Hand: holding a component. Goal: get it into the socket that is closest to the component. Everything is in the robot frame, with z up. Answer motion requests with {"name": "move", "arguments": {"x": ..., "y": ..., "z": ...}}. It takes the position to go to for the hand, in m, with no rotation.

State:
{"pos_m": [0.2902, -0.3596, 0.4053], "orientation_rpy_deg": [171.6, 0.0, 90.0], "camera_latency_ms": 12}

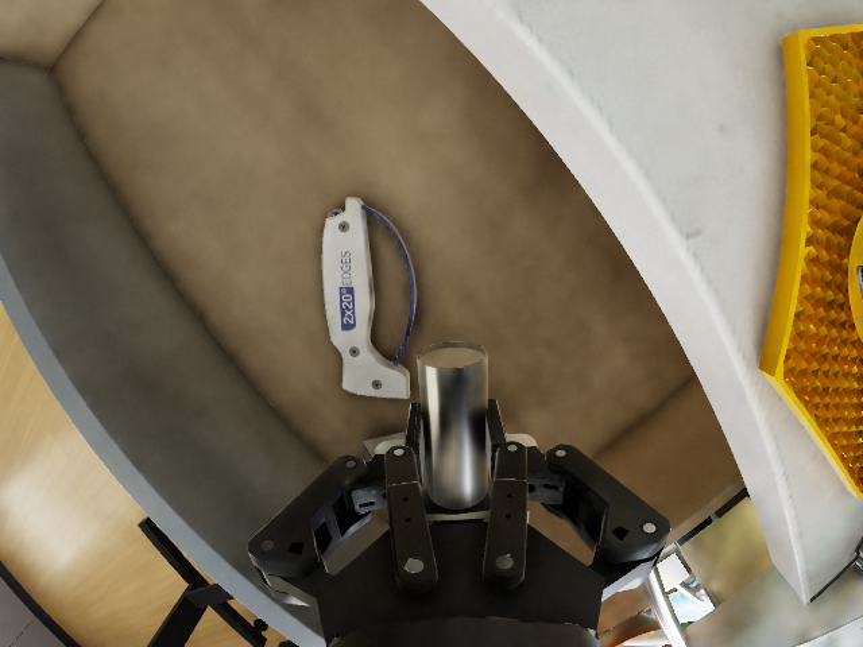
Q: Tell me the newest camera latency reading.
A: 12 ms
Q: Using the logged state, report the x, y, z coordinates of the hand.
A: [0.2902, -0.3596, 0.4053]
